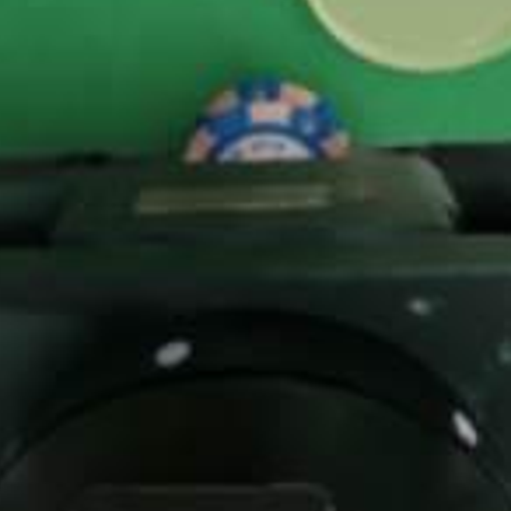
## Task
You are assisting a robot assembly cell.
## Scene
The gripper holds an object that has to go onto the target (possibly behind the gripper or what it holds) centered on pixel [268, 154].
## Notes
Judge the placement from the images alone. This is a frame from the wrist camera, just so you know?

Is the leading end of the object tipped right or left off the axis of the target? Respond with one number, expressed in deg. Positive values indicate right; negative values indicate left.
+1
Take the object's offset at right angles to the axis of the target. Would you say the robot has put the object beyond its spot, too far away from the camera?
No
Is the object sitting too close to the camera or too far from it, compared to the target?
Too close
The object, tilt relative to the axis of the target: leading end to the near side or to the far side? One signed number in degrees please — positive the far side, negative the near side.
+7
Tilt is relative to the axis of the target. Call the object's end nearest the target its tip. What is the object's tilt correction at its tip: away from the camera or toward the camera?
The tip needs 7° toward the camera.
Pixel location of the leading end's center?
(267, 176)
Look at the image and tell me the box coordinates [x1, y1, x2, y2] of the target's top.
[190, 87, 346, 214]
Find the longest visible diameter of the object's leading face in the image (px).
168 px
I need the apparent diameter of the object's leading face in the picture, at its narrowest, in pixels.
144 px
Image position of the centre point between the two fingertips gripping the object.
(267, 178)
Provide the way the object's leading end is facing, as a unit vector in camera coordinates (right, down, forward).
[0.03, -0.51, 0.86]
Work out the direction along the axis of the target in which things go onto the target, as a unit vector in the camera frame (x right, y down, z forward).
[0.01, -0.61, 0.79]
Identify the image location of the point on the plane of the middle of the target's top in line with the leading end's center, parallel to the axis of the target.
(266, 144)
